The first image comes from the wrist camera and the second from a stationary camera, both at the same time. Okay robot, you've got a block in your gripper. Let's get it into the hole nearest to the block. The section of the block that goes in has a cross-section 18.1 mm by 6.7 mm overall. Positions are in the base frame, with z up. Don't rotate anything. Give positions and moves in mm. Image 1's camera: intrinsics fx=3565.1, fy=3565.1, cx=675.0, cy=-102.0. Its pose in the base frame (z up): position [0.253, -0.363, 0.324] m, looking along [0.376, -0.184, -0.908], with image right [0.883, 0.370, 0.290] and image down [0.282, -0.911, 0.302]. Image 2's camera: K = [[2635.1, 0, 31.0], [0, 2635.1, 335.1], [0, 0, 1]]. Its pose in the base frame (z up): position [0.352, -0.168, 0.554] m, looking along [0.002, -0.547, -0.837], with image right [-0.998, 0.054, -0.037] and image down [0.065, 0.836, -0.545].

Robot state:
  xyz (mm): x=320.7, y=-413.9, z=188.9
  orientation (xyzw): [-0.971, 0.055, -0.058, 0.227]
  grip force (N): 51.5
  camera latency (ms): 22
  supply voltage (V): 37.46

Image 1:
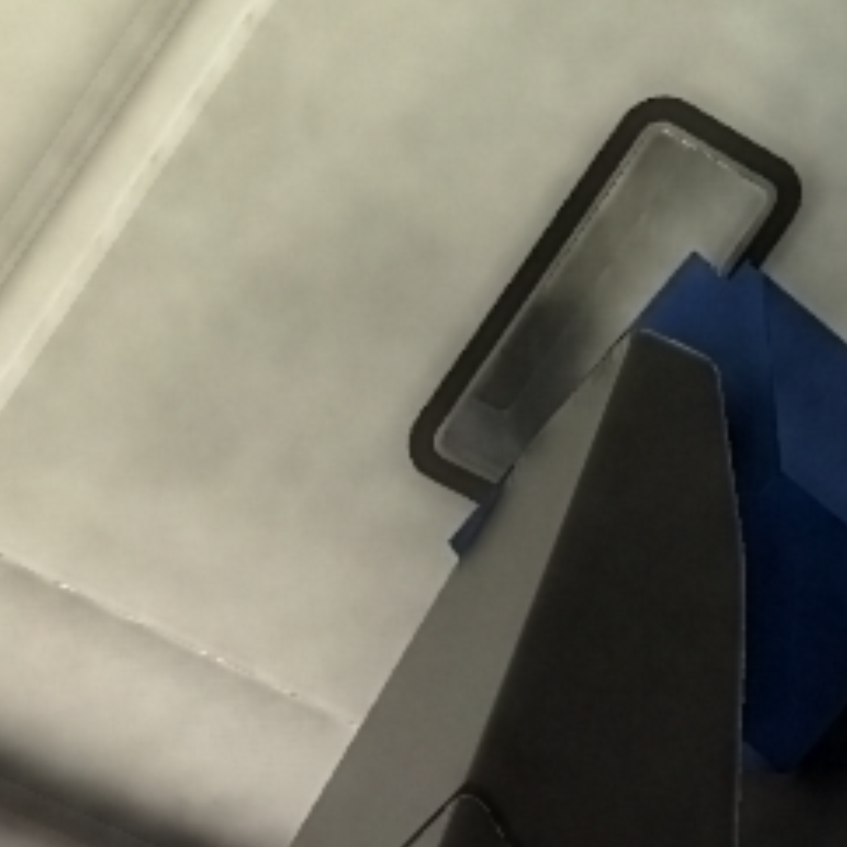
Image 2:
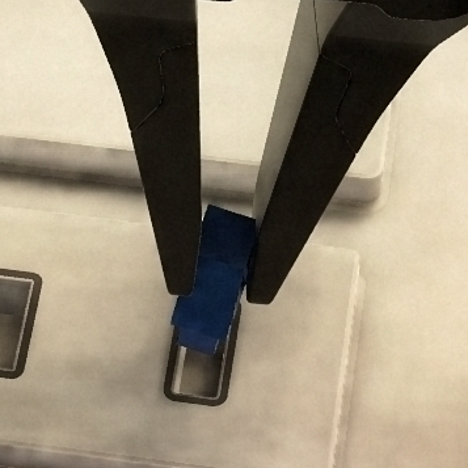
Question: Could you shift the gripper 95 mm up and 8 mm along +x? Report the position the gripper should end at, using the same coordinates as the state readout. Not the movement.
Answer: x=328.7, y=-413.9, z=283.9
